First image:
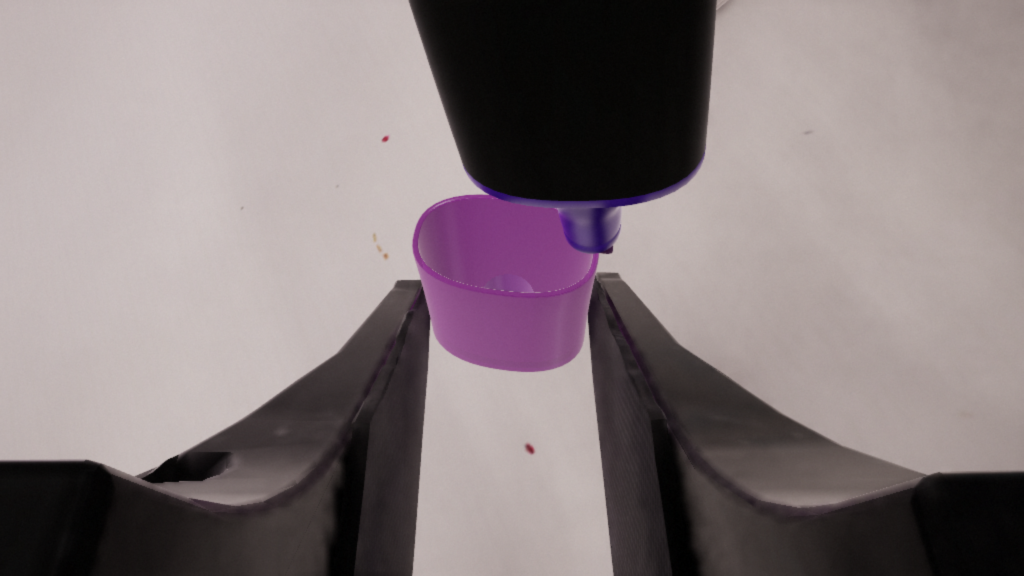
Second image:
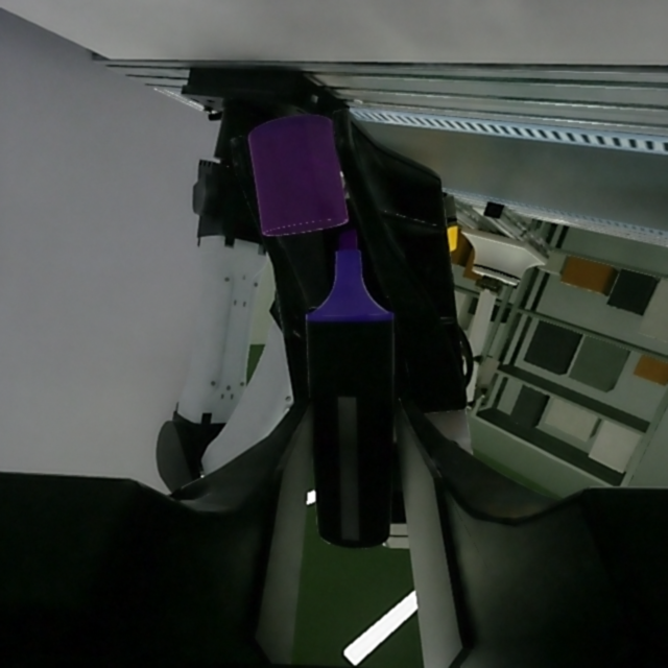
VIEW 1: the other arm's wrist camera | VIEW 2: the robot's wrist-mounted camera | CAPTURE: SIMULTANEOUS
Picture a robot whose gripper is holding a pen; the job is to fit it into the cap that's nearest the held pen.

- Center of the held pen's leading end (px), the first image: (596, 250)
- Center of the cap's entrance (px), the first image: (505, 243)
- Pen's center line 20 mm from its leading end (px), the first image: (586, 173)
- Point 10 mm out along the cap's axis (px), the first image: (504, 207)
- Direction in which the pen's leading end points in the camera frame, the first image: [0.15, 0.43, 0.89]
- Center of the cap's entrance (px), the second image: (305, 227)
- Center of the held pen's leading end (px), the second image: (348, 229)
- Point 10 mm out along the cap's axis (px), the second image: (310, 259)
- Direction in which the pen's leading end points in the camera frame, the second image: [-0.02, -0.99, -0.12]
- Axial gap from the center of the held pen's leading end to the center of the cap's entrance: 2.5 mm
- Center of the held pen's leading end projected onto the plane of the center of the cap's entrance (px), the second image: (347, 220)
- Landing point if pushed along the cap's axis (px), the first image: (595, 259)
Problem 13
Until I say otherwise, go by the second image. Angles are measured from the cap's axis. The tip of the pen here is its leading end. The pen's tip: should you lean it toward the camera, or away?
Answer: away
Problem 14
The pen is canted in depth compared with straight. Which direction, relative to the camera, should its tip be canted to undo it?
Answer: Away from the camera
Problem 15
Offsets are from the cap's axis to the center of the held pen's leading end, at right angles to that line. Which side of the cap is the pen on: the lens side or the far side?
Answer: the lens side
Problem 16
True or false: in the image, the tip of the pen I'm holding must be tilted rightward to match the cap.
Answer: False
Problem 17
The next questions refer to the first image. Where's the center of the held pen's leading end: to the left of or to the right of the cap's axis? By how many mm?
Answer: 12.9 mm right
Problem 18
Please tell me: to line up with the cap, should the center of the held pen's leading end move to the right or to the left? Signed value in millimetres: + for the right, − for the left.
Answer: -12.9
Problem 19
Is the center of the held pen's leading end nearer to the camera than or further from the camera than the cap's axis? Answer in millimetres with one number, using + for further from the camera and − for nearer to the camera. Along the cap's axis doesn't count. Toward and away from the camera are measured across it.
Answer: -1.8
